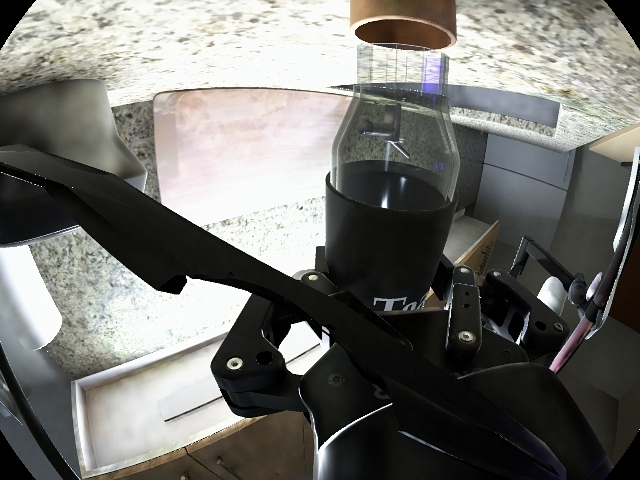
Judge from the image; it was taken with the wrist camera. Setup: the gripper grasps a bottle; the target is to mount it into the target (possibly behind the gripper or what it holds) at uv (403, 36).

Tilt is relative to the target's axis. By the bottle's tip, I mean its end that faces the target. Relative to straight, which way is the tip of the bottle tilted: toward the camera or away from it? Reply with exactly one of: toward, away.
toward
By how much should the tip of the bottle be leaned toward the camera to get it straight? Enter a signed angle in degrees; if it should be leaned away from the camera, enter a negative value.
-9°
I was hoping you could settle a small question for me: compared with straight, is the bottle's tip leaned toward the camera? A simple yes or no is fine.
Yes
